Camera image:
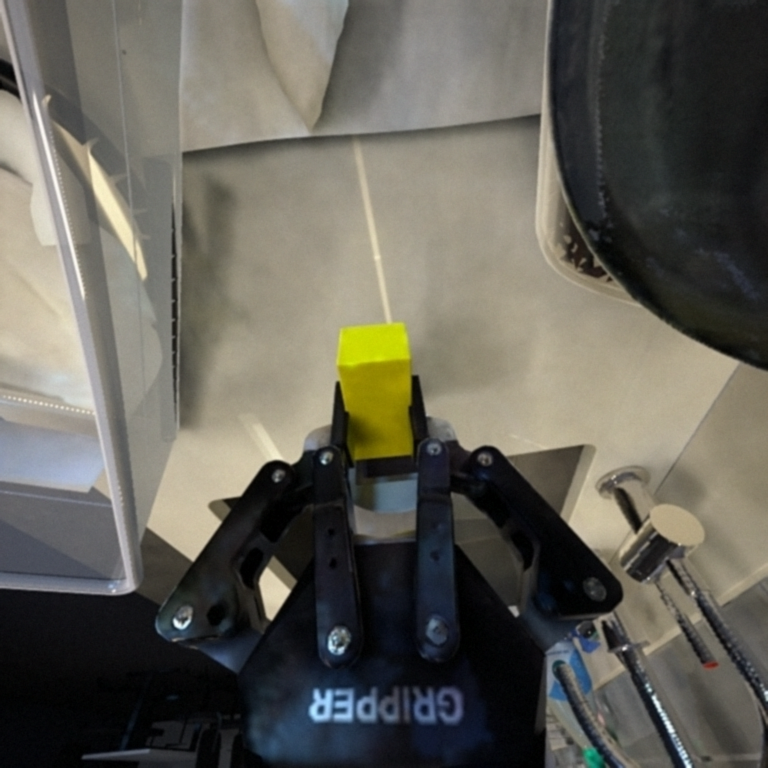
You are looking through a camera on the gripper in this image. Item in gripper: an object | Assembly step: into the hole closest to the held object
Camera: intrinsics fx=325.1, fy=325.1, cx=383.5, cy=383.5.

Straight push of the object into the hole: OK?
Not yet. Shift the object 3.9 mm right and 5.9 mm closer to the camera. Then slide it straight in.
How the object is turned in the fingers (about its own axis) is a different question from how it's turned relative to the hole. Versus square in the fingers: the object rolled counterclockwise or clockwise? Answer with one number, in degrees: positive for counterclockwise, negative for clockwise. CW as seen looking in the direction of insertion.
1
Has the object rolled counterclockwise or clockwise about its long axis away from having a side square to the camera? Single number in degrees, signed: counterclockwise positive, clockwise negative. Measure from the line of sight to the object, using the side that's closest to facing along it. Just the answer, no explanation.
-1
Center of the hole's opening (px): [390, 451]
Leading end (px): [382, 436]
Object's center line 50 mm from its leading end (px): [374, 361]
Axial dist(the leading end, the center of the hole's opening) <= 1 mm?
No
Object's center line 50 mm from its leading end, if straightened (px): [374, 361]
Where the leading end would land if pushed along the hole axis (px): [383, 444]
